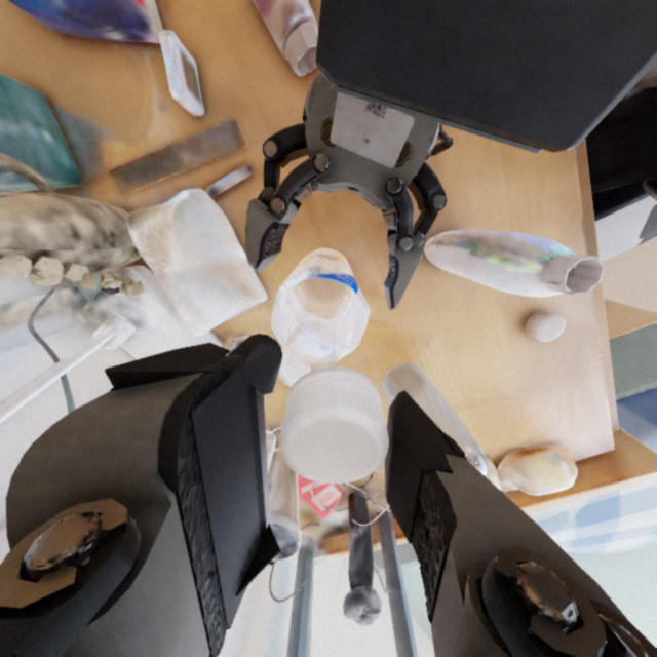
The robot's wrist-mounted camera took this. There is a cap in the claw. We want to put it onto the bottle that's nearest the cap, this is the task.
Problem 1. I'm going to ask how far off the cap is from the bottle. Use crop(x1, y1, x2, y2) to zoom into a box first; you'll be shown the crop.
crop(230, 270, 440, 480)
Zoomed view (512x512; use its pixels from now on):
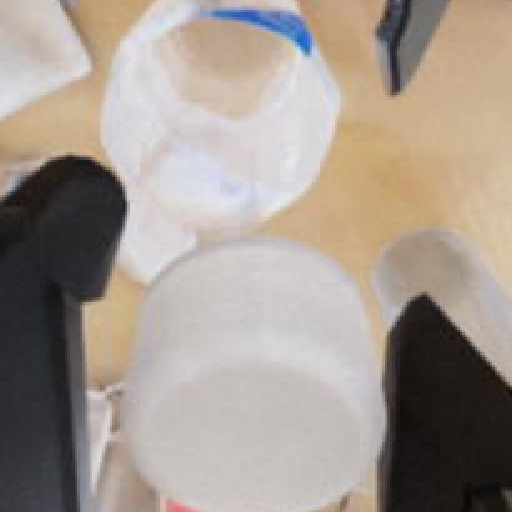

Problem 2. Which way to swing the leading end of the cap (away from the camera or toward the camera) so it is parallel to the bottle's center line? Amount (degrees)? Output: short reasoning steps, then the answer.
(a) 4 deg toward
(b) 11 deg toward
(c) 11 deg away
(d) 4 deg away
Leading end at (252, 326)
10 mm back along its center line: (252, 387)
If it were straight, that would be at (253, 383)
The difference has a component of 5.0 px away from the camera
At about 6.67 px/mm, that's 5.0 / 6.67 = 0.7 mm
Its tail end leans asin(0.7 / 10) = 4° that way, so its leading end points toward the camera
=> d

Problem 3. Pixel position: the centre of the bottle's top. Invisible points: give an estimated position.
(197, 204)

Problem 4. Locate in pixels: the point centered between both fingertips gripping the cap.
(250, 350)

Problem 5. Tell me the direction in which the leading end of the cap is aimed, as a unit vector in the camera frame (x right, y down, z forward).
[0.02, -0.44, 0.90]

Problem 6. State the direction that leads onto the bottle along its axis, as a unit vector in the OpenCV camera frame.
[0.01, -0.37, 0.93]

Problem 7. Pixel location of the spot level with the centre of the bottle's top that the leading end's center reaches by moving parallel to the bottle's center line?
(249, 204)
